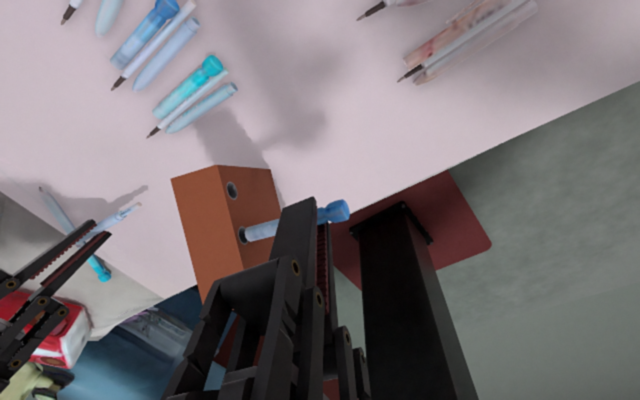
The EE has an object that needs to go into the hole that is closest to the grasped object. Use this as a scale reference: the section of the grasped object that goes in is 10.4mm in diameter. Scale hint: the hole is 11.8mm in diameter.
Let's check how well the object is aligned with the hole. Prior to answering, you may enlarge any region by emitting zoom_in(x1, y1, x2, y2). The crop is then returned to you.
zoom_in(220, 190, 320, 290)
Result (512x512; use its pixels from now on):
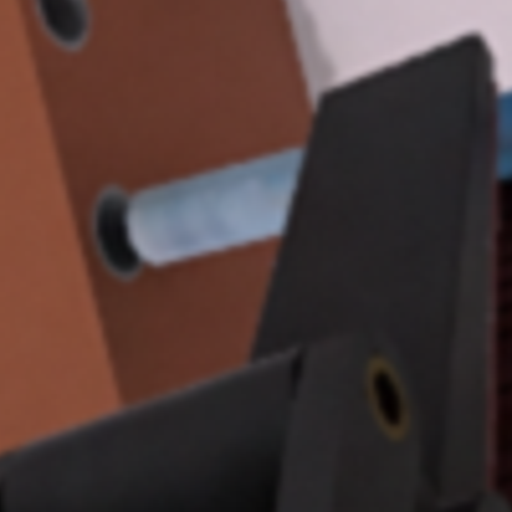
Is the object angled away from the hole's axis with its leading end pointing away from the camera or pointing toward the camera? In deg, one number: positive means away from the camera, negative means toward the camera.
+7.8
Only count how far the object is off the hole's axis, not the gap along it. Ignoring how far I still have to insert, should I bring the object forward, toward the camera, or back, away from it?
I should bring it back.
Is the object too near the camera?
Yes
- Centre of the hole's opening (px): [120, 233]
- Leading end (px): [151, 226]
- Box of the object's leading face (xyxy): [127, 189, 175, 264]
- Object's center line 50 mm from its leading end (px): [465, 144]
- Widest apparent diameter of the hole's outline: 83 px
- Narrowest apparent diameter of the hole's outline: 43 px
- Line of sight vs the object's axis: 52.9 degrees
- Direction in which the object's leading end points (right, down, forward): [-0.89, 0.25, 0.37]
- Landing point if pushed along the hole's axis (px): [111, 236]
